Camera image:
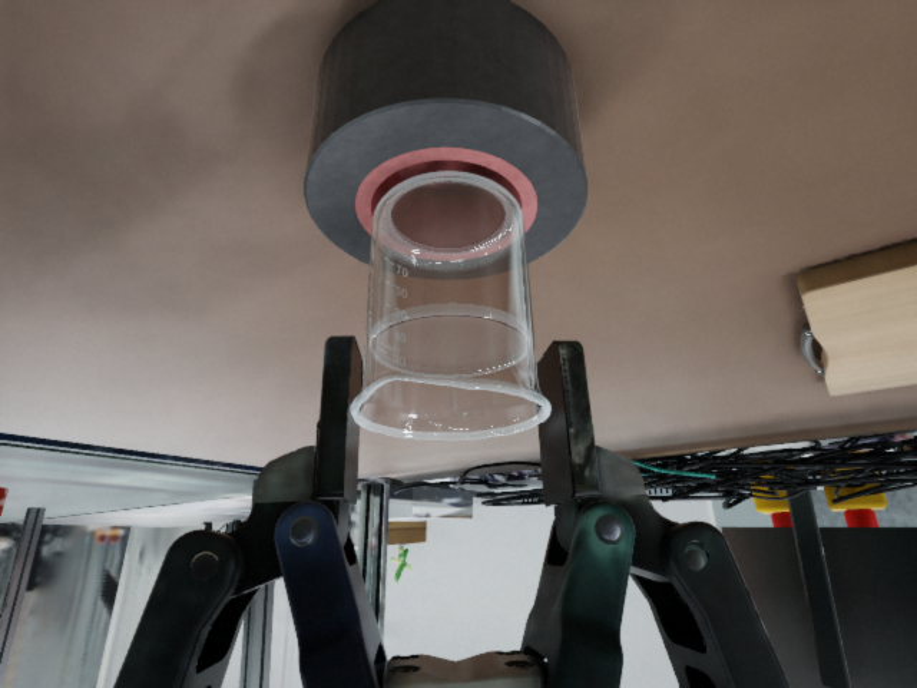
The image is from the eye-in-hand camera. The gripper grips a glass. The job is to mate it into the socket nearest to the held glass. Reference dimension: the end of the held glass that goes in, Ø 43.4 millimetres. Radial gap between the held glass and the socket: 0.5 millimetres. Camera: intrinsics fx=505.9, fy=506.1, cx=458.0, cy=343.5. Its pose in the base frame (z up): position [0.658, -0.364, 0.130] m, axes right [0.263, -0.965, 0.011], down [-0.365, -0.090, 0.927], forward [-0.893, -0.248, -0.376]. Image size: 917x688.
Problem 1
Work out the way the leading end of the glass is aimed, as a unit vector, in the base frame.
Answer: [-0.02, 0.00, -1.00]
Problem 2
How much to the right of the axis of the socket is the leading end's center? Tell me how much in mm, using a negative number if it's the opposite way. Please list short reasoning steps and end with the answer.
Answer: Leading end at [448, 215], socket at [446, 213]
Gap along the axis ≈ 2.3 mm
Pushed straight in, it lands at [448, 209]
Its miss has a component of 1.9 px right
Scale that way ≈ 3.39 px/mm
Offset = 1.9 / 3.39 = 0.6 mm
So: 0.6
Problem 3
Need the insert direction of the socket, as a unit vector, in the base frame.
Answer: [0.00, 0.00, -1.00]
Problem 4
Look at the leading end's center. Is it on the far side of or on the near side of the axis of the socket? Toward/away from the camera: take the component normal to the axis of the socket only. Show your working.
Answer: Leading end at [448, 215], socket at [446, 213]
Gap along the axis ≈ 2.3 mm
Pushed straight in, it lands at [448, 209]
Its miss has a component of 4.2 px to the near side
Scale that way ≈ 2.1 px/mm
Offset = 4.2 / 2.1 = 2.0 mm
So: near side
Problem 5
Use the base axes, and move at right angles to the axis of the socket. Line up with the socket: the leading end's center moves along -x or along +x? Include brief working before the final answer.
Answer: Move right ≈ -0.5 mm, along [0.25, -0.97, 0.00]
Move to the far side ≈ 2.0 mm, along [-0.97, -0.25, 0.00]
x: -0.5 × 0.25 + 2.0 × -0.97 = -2.1 mm
So: -x
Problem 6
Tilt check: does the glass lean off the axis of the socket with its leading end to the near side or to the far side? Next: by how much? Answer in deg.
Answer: 1° to the far side
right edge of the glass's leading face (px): [517, 215]
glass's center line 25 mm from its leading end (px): [449, 291]
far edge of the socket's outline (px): [447, 254]
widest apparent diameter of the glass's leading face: 139 px
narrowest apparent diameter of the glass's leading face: 88 px
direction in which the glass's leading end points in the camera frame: [-0.02, -0.92, 0.40]
